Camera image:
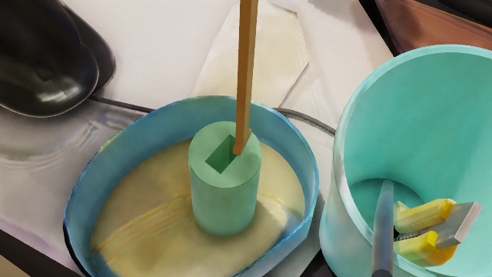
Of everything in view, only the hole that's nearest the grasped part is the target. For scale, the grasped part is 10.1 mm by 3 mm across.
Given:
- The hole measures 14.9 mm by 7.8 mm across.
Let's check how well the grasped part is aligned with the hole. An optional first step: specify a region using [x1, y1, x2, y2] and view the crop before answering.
[160, 50, 300, 190]
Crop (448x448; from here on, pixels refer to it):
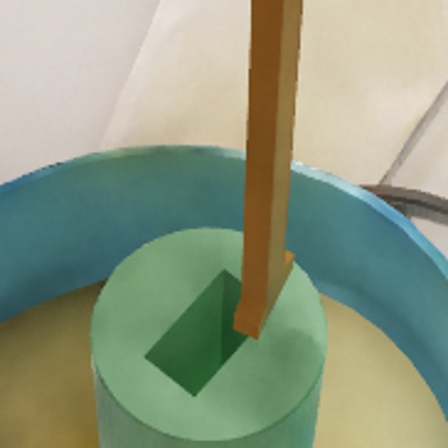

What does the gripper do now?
Turn the grasped part 15 degrees clockwise, as seen from its rear end. Shift the grasped part 6 mm left. Then push it straight in.

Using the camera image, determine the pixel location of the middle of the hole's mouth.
(209,331)

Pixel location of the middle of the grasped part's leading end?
(263,298)

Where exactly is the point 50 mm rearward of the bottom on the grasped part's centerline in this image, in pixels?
(277,61)

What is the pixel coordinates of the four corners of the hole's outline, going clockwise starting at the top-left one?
(223,268), (275,306), (194,397), (142,357)

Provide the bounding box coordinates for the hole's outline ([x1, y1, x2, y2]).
[142, 268, 275, 397]

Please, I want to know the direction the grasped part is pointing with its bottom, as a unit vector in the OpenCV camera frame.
[-0.03, 0.44, 0.90]

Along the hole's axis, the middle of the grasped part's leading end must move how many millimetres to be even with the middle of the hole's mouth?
11 mm

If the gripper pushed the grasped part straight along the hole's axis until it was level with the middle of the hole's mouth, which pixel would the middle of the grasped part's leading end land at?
(260,340)
